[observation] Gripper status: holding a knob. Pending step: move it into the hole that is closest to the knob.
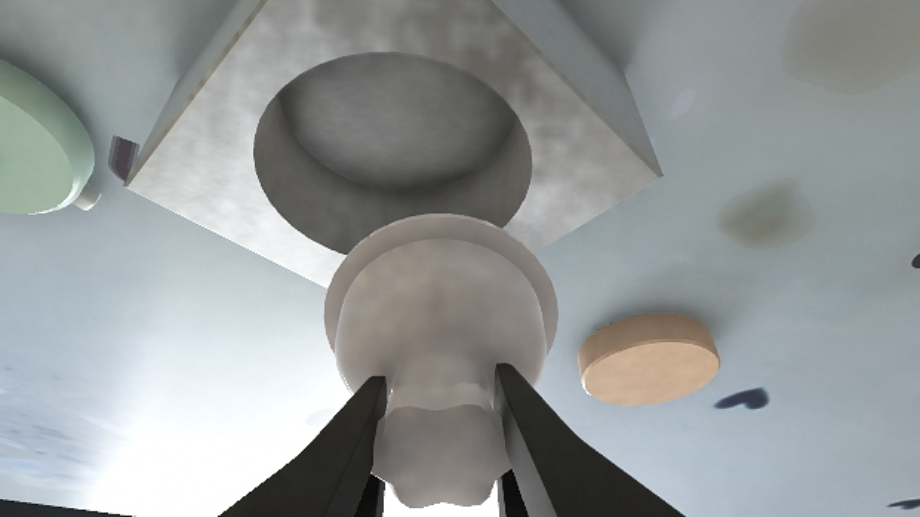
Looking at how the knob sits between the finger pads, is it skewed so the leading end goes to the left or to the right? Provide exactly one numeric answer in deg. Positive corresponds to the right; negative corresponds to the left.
-0.1
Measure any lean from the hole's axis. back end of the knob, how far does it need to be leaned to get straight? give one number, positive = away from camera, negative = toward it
+21.6°
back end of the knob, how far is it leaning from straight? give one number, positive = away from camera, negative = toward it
-21.6°
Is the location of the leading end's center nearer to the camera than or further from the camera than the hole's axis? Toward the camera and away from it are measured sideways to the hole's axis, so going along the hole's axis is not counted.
Further
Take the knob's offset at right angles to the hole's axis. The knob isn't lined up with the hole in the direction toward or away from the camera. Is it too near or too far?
Too far
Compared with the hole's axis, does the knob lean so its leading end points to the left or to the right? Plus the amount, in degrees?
Right, 1.5 degrees
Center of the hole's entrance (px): (395, 177)
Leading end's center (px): (441, 316)
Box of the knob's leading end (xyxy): [327, 212, 554, 402]
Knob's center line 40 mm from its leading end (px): (440, 450)
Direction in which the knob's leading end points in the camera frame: [-0.01, -0.46, 0.89]
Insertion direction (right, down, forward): [-0.01, -0.76, 0.65]
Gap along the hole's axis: 15.0 mm
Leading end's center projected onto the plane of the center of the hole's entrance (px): (441, 265)
